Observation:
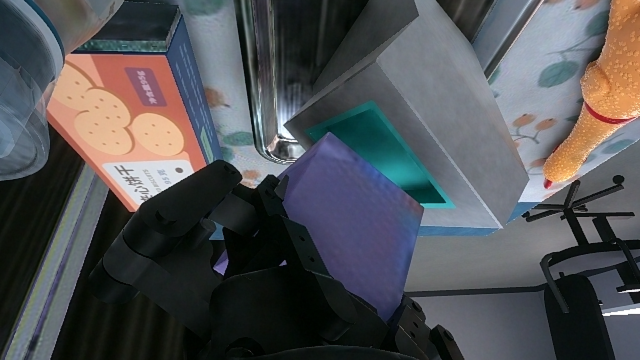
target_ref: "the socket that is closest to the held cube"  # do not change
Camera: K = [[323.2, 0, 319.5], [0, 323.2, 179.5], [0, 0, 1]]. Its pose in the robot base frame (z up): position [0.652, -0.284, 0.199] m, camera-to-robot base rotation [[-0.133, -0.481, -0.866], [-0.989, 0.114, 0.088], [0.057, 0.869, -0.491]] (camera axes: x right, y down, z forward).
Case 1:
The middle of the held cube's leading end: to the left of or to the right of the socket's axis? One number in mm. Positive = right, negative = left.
-3.1
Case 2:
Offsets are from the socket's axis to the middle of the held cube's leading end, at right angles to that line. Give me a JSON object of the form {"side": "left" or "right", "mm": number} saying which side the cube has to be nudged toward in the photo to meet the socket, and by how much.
{"side": "right", "mm": 3.1}
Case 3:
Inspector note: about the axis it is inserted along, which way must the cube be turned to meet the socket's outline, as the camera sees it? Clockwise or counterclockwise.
clockwise
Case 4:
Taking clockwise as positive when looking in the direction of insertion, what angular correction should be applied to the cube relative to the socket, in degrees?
8.5°
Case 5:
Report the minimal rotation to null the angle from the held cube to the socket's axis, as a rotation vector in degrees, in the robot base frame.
[-16, -6, 7]
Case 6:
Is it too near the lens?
No
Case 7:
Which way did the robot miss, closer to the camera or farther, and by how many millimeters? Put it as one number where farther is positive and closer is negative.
+4.5 mm
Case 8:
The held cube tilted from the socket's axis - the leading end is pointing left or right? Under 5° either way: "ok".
left
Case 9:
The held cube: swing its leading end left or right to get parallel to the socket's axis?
right
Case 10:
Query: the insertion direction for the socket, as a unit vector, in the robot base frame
[-0.09, -0.65, -0.75]
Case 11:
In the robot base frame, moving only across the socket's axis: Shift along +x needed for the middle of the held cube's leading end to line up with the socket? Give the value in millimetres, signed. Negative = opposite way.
3.2
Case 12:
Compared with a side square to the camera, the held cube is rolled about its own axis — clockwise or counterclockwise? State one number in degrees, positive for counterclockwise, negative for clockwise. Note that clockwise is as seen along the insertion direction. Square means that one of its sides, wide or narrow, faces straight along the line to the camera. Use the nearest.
-19.2
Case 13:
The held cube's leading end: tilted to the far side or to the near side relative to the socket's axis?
far side
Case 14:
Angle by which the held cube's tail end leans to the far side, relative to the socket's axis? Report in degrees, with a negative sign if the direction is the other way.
-14.3
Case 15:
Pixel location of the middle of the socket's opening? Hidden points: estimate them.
(371, 164)
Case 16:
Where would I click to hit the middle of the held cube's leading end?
(341, 192)
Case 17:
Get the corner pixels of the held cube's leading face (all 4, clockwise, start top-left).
(324, 125), (425, 207), (354, 239), (273, 180)
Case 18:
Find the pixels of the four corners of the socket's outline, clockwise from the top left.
(310, 133), (368, 102), (447, 203), (373, 206)
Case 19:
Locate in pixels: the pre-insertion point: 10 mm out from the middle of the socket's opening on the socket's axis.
(362, 175)
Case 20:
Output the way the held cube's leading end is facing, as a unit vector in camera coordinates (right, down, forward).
[0.38, -0.69, 0.61]
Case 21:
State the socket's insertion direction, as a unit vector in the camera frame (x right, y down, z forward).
[0.61, -0.69, 0.39]
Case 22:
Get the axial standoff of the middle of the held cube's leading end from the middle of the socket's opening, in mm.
25.7 mm
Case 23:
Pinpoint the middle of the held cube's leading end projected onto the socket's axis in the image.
(347, 193)
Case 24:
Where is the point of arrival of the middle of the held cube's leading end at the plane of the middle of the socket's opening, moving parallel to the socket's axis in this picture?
(365, 164)
